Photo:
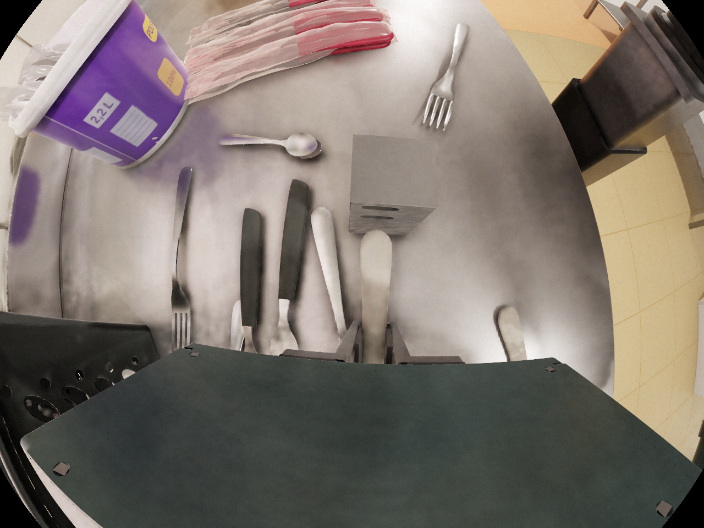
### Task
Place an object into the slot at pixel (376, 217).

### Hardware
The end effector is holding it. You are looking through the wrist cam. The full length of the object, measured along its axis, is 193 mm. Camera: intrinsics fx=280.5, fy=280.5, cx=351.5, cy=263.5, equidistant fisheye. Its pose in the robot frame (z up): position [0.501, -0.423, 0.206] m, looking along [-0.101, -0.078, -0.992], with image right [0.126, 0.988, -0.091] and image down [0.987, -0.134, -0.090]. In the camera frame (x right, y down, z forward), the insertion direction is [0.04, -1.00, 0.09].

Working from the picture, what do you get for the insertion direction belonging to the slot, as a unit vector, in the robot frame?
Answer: [-0.99, 0.17, 0.00]
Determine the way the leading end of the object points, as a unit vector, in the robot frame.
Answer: [-0.99, 0.15, 0.06]
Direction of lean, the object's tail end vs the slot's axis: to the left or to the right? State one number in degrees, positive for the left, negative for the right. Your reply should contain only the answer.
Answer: -1
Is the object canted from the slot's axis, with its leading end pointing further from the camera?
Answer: No
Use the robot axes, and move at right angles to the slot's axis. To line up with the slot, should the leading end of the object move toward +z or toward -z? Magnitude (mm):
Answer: Can't tell exactly from this view: somewhere between 2.0 mm +z and 12.0 mm +z. I'd look again from closer, or from another side.
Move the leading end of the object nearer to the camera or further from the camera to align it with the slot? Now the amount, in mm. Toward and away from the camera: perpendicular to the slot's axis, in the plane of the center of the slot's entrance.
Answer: Unclear from this view: somewhere between 15.0 mm nearer and 5.0 mm nearer. A closer look or another angle would help.
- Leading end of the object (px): (376, 229)
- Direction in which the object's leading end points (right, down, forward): [0.02, -1.00, 0.03]
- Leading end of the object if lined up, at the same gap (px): (376, 227)
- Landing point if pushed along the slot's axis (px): (376, 220)
